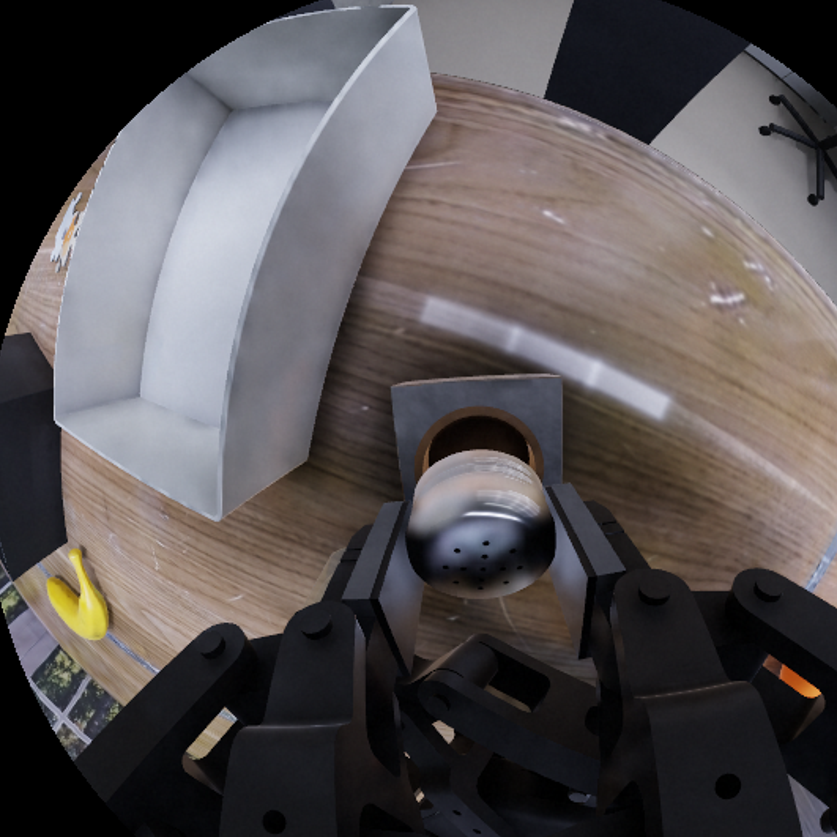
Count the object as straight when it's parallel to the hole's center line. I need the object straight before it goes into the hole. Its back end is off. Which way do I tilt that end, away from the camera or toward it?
Toward the camera.
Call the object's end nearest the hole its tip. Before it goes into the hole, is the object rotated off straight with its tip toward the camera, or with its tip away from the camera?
It's rotated with its tip toward the camera.
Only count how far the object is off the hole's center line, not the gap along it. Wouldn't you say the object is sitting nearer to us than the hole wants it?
No
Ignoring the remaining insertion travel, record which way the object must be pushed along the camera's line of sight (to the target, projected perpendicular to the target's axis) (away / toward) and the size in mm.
Toward, 2 mm
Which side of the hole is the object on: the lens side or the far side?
the far side
